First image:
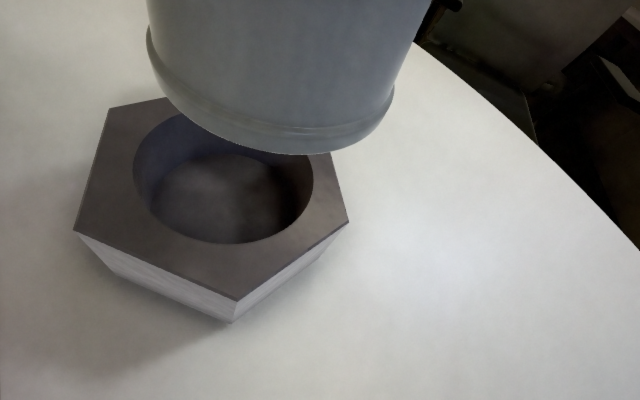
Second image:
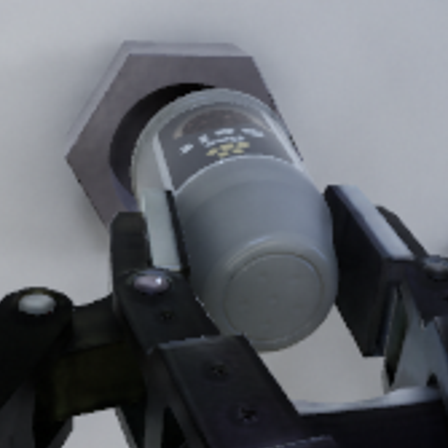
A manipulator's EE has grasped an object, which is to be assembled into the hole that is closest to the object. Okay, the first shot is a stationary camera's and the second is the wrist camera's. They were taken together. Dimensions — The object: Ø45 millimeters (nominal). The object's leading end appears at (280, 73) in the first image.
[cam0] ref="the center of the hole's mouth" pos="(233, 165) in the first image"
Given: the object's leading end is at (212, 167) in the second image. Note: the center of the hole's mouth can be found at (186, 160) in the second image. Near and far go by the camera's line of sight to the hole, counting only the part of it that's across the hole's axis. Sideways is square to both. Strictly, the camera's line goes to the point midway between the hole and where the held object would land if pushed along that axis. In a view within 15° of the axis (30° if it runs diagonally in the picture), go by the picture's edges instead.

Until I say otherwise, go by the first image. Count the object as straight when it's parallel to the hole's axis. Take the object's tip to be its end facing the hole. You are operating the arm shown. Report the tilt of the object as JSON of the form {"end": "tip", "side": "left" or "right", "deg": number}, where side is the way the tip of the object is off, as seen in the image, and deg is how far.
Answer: {"end": "tip", "side": "right", "deg": 3.9}
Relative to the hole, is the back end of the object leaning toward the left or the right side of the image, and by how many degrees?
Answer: Toward the left side, 3.9 degrees
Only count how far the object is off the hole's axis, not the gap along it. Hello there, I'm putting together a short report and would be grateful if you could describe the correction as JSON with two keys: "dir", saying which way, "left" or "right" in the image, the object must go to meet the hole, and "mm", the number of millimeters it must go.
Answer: {"dir": "left", "mm": 7.8}
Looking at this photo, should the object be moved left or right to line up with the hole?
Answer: It should be moved left.
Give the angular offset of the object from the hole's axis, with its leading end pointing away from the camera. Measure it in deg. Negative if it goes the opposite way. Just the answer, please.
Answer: +1.0
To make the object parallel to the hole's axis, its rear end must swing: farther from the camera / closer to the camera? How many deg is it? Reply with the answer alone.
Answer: farther, 1.0 degrees
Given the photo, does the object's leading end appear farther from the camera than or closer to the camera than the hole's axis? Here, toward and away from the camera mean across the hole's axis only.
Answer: closer
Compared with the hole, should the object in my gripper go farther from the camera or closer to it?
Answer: It should go farther from the camera.
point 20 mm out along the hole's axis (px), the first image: (237, 112)
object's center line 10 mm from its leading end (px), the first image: (288, 20)
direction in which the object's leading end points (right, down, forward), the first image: [-0.24, 0.52, 0.82]
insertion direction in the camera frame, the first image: [-0.31, 0.53, 0.79]
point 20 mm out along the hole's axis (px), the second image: (195, 179)
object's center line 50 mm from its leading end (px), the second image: (250, 249)
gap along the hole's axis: 33.3 mm
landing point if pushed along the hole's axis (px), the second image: (195, 137)
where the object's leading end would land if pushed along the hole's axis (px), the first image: (259, 172)
